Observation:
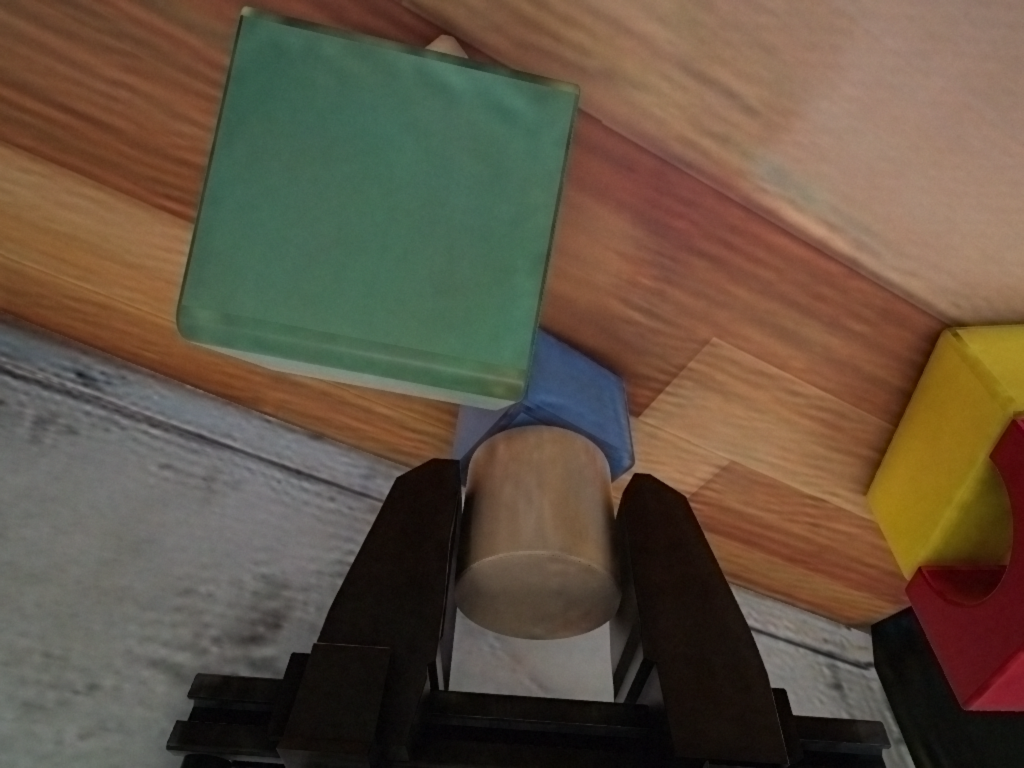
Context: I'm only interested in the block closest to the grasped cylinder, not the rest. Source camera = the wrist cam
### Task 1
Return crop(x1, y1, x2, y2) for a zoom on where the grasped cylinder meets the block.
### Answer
crop(360, 310, 740, 690)
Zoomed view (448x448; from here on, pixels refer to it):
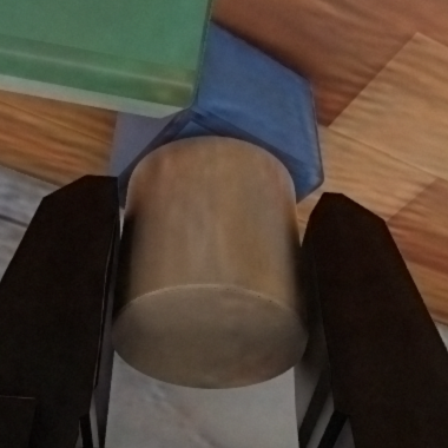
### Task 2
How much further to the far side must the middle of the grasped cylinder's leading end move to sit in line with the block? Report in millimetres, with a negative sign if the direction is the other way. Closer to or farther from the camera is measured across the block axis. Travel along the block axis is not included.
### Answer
2.4
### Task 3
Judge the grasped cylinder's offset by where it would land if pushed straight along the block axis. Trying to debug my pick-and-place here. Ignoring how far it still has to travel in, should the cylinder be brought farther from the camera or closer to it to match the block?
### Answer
Farther
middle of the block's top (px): (211, 192)
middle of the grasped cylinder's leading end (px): (210, 192)
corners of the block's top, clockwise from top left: (186, 109), (328, 182), (232, 260), (101, 202)
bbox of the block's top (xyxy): [101, 109, 328, 260]
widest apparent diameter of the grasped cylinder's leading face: 166 px
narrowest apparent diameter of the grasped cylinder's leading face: 109 px
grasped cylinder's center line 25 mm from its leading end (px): (208, 320)
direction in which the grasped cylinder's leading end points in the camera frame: [0.05, -0.66, 0.75]
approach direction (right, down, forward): [0.05, -0.65, 0.75]
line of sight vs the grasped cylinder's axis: 49.5 degrees
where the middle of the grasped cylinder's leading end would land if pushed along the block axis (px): (211, 184)
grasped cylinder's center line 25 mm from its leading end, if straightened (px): (208, 320)
